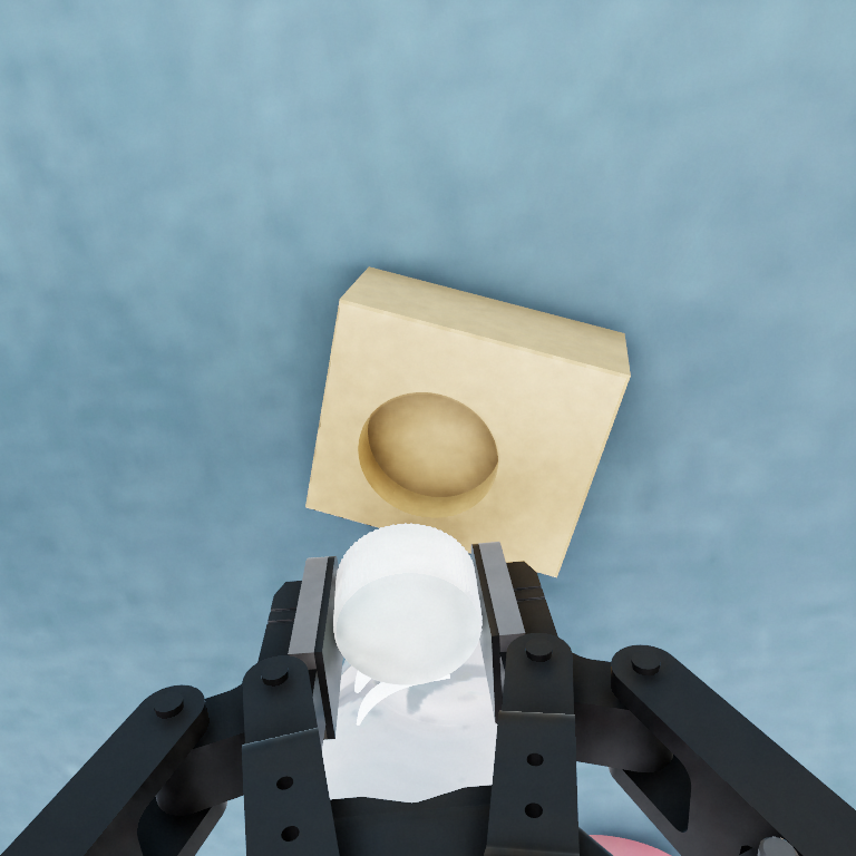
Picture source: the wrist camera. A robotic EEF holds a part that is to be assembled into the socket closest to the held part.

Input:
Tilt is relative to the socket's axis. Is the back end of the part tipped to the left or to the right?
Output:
right

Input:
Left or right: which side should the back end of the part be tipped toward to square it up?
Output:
Left

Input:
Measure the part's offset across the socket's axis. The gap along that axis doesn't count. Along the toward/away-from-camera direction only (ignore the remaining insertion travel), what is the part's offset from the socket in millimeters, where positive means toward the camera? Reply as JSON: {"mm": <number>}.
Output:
{"mm": -15.4}

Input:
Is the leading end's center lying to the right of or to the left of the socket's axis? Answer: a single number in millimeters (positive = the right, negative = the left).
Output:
4.9

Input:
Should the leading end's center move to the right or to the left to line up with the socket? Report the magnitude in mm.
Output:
Left, 4.9 mm
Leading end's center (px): (406, 581)
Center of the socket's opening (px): (427, 457)
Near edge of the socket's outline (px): (447, 396)
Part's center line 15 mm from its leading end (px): (407, 623)
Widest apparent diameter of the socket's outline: 142 px
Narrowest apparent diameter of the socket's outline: 122 px
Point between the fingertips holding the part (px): (407, 597)
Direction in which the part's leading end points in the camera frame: [-0.05, -0.45, 0.89]
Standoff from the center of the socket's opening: 31.3 mm
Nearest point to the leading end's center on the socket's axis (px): (403, 522)
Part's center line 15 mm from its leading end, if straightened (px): (392, 623)
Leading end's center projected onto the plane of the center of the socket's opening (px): (428, 510)
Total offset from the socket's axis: 16.2 mm
